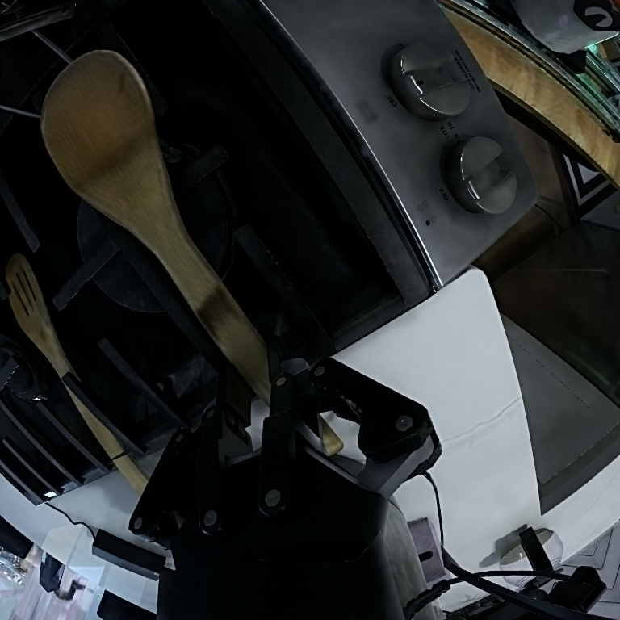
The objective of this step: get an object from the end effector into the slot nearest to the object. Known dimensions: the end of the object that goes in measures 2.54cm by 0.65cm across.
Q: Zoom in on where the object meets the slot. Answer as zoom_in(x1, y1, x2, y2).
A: zoom_in(270, 420, 470, 620)
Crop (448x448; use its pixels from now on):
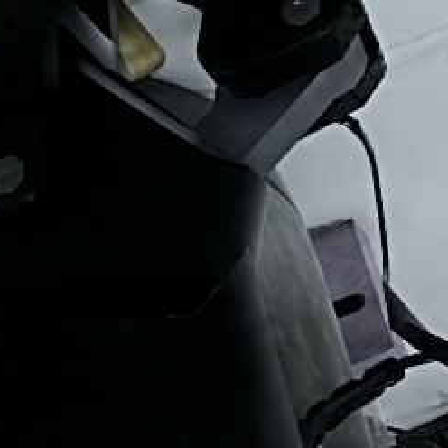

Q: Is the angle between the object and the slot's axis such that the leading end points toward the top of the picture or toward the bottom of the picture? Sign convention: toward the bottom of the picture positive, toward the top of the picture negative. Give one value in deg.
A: -4
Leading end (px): (134, 72)

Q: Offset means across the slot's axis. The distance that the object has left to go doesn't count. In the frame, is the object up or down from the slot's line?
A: It's up from the line in the frame.
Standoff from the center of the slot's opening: 210.3 mm
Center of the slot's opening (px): (335, 310)
